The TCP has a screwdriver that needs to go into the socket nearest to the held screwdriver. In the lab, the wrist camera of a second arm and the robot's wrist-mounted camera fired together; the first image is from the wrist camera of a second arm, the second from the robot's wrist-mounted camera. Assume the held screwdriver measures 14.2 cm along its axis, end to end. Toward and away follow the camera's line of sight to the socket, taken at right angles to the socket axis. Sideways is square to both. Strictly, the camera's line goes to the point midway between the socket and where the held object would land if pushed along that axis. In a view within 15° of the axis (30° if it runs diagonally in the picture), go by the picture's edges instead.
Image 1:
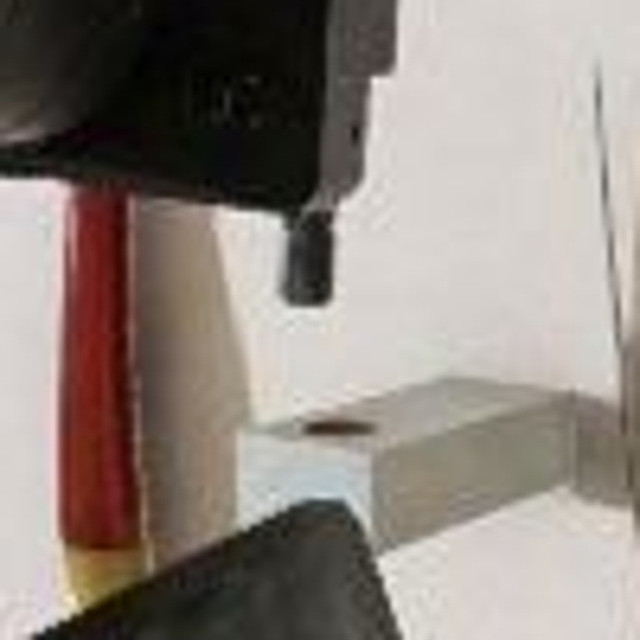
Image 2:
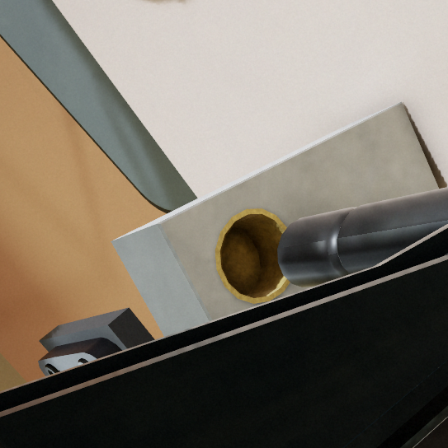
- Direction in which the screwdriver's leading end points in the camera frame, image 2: [-0.72, 0.08, 0.69]
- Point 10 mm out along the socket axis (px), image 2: (291, 246)
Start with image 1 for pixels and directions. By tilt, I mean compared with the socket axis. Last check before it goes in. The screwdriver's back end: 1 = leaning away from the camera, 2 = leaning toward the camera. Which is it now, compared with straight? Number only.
2
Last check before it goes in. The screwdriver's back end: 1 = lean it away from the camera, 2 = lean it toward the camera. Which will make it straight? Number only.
1
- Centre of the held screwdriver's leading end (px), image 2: (302, 253)
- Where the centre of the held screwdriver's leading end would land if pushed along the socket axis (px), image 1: (309, 435)
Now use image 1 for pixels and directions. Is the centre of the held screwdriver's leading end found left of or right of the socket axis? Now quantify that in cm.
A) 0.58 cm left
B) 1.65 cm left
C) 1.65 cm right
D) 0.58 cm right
A
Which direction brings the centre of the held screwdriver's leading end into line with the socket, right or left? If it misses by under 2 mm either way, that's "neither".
Right
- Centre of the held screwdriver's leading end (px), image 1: (305, 302)
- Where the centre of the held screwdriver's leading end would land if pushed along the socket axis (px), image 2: (219, 274)
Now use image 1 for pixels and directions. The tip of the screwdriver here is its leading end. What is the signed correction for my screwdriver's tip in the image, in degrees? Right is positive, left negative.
2°
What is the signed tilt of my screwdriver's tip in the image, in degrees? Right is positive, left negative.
-2°
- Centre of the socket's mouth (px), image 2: (257, 255)
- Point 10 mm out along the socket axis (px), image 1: (340, 371)
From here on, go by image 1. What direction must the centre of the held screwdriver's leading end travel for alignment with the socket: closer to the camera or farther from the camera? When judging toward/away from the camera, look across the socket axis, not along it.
Farther
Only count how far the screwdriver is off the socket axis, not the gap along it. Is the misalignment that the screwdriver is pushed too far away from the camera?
No
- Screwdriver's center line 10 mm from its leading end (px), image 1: (307, 245)
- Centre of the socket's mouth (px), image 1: (341, 428)
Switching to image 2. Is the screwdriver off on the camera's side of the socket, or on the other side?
the camera's side
